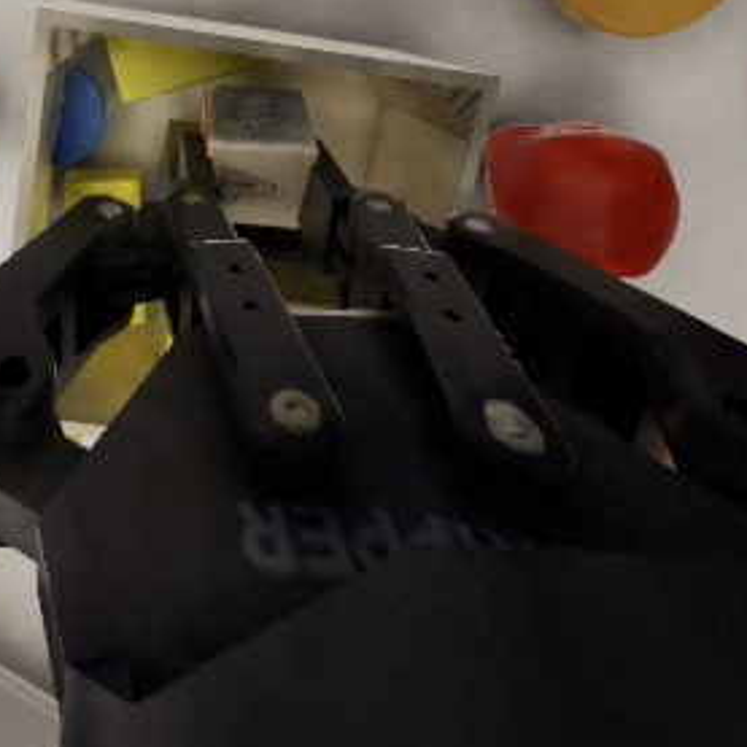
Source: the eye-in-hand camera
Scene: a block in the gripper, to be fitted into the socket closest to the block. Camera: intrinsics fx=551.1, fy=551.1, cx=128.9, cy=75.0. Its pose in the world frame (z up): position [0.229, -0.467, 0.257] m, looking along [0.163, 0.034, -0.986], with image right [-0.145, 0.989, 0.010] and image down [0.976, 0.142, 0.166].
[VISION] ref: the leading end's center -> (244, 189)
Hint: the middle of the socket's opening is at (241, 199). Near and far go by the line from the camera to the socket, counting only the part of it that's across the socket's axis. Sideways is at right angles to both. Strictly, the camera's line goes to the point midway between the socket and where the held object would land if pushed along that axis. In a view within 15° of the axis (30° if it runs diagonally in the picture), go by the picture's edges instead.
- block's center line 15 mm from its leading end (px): (250, 153)
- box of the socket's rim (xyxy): [190, 154, 299, 252]
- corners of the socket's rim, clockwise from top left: (190, 154), (283, 164), (299, 252), (192, 240)
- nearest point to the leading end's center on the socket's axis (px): (245, 191)
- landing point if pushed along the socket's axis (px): (240, 198)
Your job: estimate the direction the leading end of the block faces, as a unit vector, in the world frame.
[0.91, 0.12, -0.39]
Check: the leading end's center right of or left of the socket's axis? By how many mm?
0 mm
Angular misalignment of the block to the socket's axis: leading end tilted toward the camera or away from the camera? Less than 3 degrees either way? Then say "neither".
toward
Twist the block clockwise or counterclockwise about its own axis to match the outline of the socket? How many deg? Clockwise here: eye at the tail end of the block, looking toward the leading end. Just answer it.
counterclockwise, 2.6 degrees
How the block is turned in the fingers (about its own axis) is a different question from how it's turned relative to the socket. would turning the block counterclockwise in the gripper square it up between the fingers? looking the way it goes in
yes
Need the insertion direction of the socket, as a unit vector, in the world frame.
[0.84, 0.02, -0.55]
